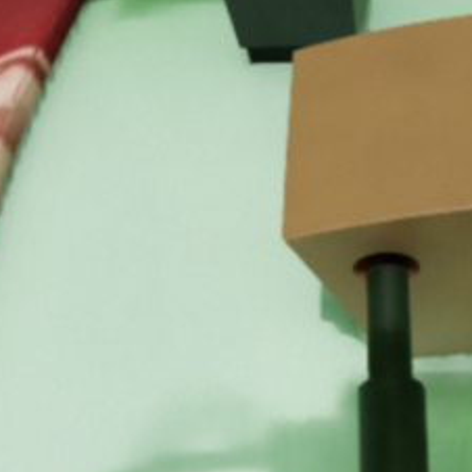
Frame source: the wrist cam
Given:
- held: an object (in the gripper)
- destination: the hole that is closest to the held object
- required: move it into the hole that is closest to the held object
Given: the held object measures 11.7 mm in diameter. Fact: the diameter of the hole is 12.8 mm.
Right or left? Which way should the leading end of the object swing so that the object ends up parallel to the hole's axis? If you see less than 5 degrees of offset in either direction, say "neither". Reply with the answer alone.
neither
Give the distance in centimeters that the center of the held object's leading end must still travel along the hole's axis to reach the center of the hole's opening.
0.38 cm
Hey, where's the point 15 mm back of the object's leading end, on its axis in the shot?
(389,345)
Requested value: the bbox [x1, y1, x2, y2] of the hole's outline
[353, 252, 420, 282]
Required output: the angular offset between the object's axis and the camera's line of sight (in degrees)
60
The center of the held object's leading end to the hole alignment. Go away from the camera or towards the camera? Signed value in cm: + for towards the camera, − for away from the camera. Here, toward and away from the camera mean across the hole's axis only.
-0.55
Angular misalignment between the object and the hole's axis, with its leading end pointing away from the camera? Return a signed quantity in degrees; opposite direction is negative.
2
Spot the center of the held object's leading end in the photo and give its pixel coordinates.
(386,272)
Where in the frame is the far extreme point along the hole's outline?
(386,283)
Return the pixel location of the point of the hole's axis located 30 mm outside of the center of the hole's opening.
(390,415)
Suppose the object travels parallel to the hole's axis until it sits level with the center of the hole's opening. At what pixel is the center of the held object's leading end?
(386,254)
